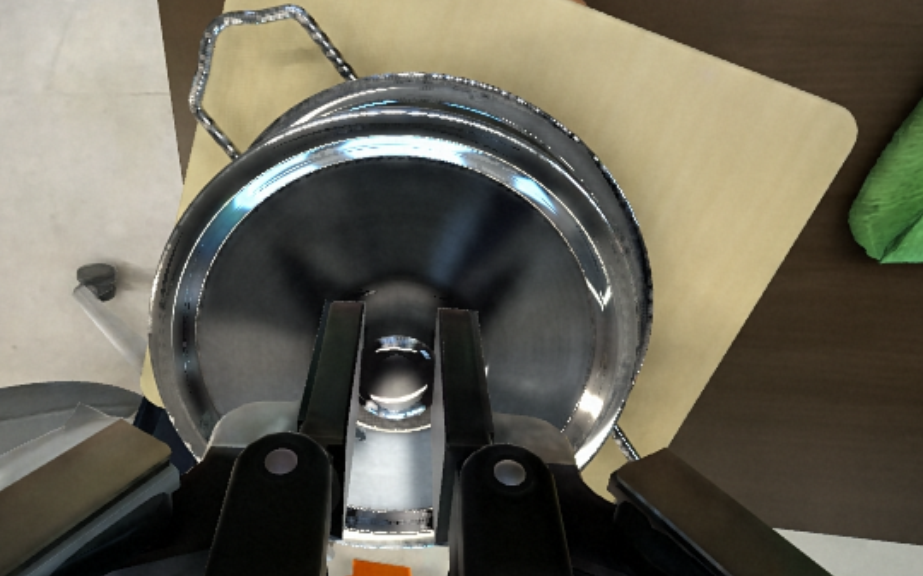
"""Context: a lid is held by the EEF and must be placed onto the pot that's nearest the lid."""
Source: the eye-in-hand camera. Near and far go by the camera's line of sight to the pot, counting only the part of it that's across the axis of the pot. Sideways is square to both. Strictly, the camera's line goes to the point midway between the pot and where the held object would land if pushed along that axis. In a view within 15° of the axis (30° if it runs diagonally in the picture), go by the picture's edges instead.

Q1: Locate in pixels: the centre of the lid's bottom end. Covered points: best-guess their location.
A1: x=397, y=350
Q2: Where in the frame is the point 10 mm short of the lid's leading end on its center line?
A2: x=396, y=375
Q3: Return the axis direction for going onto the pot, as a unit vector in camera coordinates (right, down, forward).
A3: [0.19, -0.33, 0.92]
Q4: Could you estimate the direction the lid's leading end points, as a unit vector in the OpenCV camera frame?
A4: [-0.03, -0.34, 0.94]
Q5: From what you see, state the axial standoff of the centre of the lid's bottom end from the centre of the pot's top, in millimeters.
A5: 12 mm
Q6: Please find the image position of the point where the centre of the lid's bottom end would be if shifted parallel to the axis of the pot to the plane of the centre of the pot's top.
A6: x=410, y=324
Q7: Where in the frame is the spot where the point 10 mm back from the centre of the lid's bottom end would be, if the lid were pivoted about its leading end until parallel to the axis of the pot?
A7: x=384, y=374
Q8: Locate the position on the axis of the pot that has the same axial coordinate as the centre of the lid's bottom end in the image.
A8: x=403, y=330
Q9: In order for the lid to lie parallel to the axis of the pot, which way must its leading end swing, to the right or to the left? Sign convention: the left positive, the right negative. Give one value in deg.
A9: -12
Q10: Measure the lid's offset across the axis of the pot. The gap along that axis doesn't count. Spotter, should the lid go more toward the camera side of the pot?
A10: Yes
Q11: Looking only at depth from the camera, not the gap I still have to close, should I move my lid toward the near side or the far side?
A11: Toward the near side.
